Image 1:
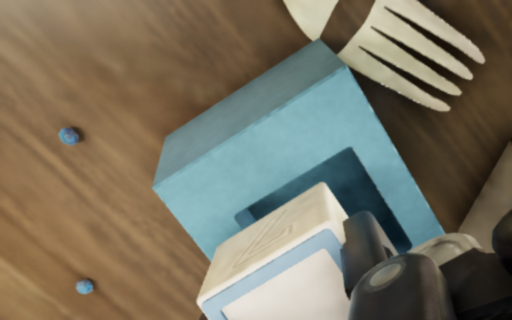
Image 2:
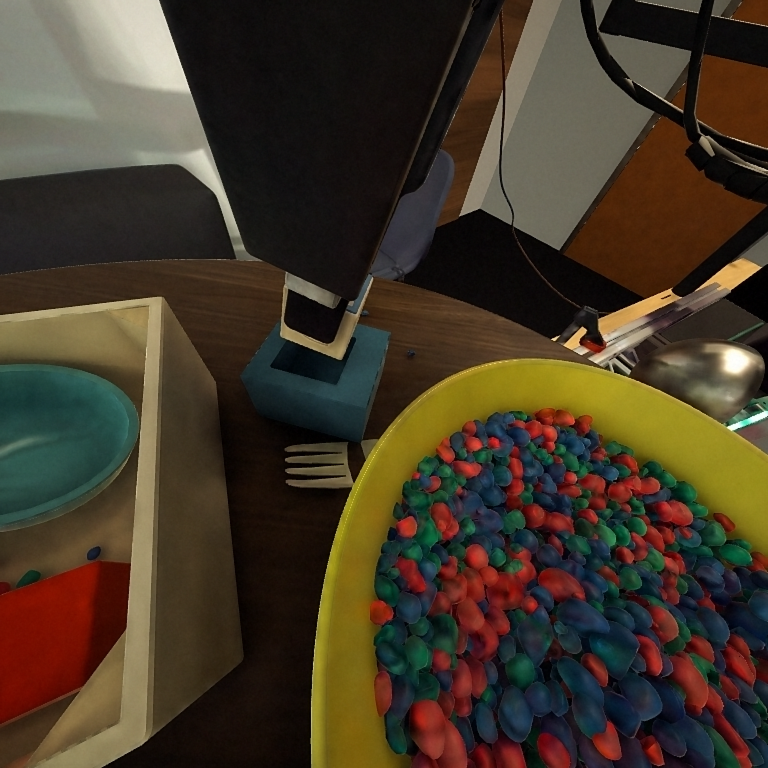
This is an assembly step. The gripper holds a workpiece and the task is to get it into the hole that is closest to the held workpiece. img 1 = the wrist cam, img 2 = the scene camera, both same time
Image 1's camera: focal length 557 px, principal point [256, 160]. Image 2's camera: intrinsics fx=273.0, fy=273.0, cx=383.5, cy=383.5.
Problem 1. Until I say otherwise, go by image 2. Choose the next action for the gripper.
Swing the workpiece's tail end 12 deg to the left and 4 deg further from the camera, pivoting on its leading end. Shift the workpiece 0.004 m to the left and 0.006 m nearer to the camera. Then push it straight in.
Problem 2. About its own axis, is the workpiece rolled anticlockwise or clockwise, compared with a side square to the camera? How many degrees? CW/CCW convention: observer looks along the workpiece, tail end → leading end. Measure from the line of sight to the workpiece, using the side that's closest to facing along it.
9 deg clockwise
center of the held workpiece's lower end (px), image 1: [304, 264]
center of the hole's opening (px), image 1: [325, 231]
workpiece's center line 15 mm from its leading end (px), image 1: [305, 291]
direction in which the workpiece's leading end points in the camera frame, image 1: [0.07, -0.20, 0.98]
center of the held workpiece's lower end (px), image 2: [321, 329]
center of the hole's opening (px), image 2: [316, 351]
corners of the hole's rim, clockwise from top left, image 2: [297, 322], [356, 338], [337, 385], [269, 367]
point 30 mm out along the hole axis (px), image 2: [311, 304]
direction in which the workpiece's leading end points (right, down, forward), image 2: [-0.34, 0.53, 0.78]
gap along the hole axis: 0.009 m
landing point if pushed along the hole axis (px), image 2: [322, 342]
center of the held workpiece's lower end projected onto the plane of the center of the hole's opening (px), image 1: [298, 244]
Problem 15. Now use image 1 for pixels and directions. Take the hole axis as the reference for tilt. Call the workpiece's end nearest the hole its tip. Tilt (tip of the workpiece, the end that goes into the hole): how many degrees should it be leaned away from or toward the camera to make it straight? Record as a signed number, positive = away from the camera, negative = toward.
-11°
